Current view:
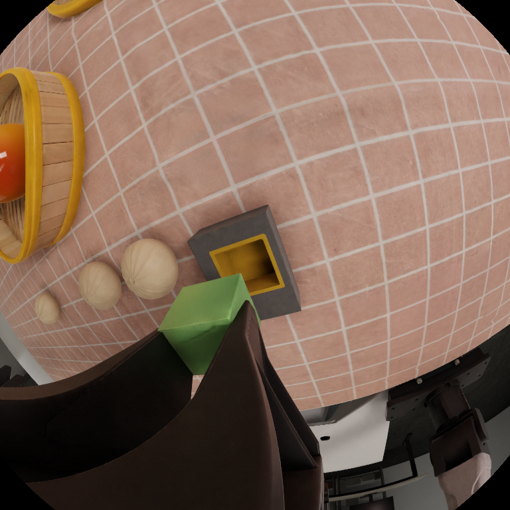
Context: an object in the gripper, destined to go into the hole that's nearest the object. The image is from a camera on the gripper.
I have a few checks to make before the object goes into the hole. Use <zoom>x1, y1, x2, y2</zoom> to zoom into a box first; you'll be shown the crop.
<zoom>150, 190, 330, 370</zoom>
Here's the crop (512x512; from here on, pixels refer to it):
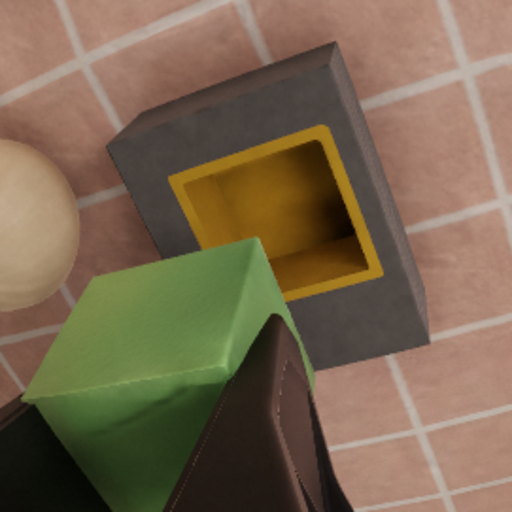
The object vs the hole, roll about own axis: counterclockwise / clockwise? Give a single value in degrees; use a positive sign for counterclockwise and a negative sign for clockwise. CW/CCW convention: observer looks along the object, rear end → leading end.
-4
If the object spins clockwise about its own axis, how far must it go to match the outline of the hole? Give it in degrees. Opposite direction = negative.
-4
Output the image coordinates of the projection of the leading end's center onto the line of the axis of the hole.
(247, 320)
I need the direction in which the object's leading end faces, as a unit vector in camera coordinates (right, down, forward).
[0.04, -0.45, 0.89]
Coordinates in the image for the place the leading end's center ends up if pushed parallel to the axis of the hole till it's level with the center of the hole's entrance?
(243, 235)
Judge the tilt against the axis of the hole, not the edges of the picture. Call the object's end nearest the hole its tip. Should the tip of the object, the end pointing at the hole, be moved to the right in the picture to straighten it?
Yes
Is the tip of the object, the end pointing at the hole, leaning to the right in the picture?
No
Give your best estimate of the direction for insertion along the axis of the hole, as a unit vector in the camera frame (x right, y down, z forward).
[0.11, -0.40, 0.91]
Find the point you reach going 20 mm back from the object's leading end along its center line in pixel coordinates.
(187, 402)
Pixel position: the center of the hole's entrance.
(276, 227)
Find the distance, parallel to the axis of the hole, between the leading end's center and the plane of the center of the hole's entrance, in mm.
38 mm
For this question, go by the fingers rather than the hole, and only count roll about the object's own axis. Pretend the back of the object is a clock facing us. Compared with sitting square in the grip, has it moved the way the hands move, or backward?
It has moved backward, 2°.
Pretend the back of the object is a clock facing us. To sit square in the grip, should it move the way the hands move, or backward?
It should move the way the hands move, 2°.
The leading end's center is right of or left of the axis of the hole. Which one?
left
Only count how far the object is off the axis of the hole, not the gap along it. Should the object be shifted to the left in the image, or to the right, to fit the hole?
It should be shifted to the right.
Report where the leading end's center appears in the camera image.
(206, 328)
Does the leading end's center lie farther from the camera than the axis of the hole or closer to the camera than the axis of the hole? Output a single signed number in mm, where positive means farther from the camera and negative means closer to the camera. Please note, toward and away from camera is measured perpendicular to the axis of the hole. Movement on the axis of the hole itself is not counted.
5
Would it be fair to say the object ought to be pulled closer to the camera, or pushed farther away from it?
pulled
